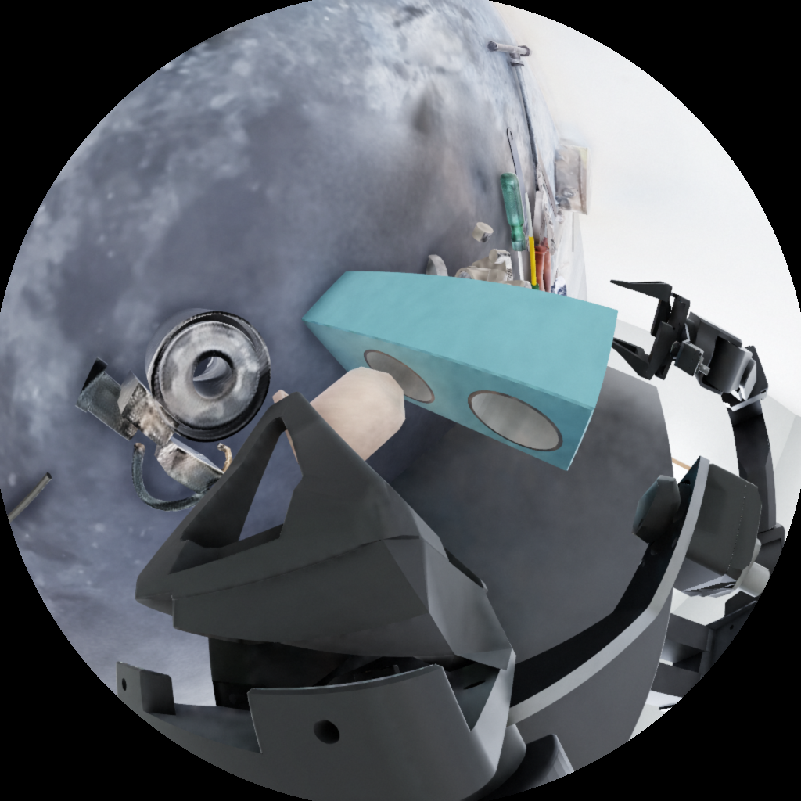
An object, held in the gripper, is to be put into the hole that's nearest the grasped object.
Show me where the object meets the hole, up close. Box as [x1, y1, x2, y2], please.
[310, 310, 480, 480]
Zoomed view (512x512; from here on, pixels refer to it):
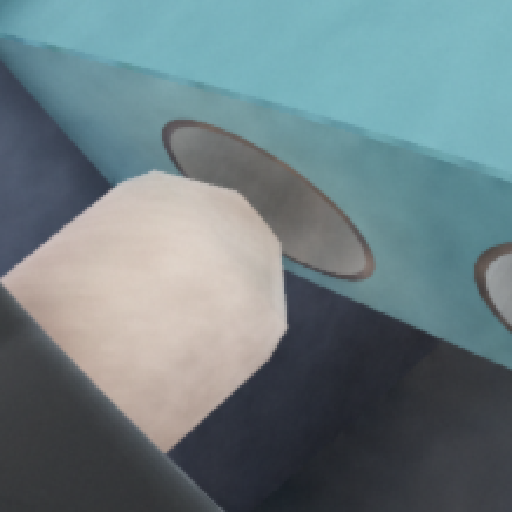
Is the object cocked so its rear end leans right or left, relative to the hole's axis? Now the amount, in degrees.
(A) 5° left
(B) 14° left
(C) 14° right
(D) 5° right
B
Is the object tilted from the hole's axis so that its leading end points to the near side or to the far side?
Near side
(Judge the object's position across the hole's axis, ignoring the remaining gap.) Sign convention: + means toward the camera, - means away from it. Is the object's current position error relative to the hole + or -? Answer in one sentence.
The error is +.
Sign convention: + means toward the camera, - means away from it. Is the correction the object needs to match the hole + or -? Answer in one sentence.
The correction is -.
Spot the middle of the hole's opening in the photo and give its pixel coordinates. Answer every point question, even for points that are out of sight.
[265, 204]
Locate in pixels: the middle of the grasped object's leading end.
[257, 217]
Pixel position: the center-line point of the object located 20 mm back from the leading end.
[143, 314]
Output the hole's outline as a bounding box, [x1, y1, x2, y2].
[170, 127, 365, 274]
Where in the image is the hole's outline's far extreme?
[247, 230]
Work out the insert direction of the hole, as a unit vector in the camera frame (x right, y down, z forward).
[0.55, -0.80, 0.25]
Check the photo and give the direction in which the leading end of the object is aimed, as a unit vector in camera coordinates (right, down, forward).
[0.76, -0.65, 0.05]
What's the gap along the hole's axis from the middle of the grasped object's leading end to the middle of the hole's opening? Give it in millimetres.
4.2 mm
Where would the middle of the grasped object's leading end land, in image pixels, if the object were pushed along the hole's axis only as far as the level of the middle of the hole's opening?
[275, 193]
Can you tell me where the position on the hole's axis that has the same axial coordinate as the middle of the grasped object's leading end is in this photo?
[248, 227]
